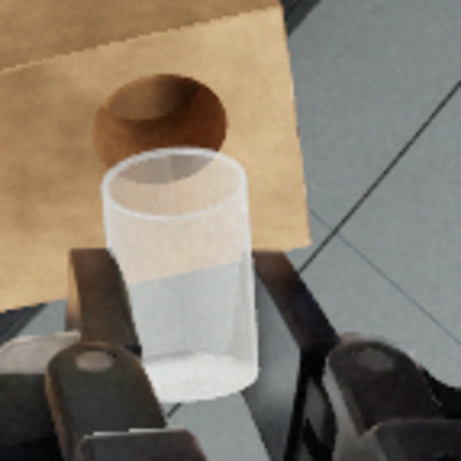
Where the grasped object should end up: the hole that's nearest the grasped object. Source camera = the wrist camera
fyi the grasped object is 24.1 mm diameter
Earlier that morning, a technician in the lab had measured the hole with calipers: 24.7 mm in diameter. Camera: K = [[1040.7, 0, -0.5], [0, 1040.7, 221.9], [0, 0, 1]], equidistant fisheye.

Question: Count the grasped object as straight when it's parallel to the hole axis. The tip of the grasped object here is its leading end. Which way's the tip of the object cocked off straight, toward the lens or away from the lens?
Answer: Toward

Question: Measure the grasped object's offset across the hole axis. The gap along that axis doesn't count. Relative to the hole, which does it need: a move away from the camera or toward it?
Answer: away

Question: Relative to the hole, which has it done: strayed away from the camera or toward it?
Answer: toward

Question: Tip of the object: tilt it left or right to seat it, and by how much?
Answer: Left by 7°

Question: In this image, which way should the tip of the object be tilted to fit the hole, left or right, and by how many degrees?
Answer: Left, 7 degrees

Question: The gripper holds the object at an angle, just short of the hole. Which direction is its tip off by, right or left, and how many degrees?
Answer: Right, 7 degrees
